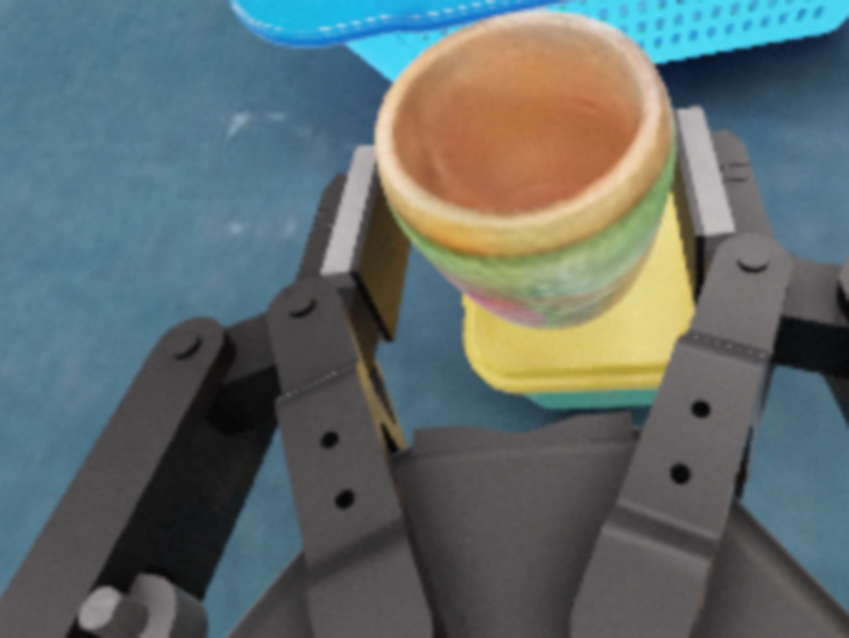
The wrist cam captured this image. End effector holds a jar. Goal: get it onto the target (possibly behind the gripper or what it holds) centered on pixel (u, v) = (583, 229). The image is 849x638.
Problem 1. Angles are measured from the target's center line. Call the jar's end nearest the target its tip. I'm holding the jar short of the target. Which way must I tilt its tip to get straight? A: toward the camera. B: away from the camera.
B
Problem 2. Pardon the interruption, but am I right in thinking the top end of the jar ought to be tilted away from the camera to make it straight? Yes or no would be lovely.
No
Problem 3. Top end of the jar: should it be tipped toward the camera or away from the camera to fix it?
toward
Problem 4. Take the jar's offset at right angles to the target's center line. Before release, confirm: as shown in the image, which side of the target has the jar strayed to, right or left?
Left
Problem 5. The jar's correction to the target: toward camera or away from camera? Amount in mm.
Away from camera, 18.0 mm.
